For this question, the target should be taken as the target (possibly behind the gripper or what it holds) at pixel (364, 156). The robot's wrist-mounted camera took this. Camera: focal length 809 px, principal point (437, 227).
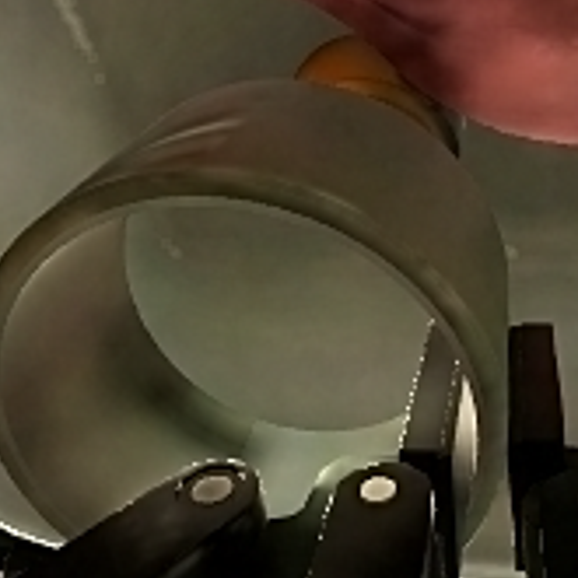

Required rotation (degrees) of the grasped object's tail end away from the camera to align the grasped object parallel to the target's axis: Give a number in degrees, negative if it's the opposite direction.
+15
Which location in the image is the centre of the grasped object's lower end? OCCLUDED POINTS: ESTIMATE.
(303, 284)
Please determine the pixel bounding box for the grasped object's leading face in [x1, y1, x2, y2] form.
[102, 77, 508, 447]
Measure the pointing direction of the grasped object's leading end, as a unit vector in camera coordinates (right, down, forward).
[0.08, -0.44, 0.90]
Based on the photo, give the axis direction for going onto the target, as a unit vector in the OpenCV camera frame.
[0.10, -0.66, 0.75]
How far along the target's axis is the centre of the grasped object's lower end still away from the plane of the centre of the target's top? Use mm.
46.6 mm
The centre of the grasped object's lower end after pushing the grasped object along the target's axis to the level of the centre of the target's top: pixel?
(344, 150)
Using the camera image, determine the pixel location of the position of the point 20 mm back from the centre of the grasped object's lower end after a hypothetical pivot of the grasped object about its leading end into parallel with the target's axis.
(279, 360)
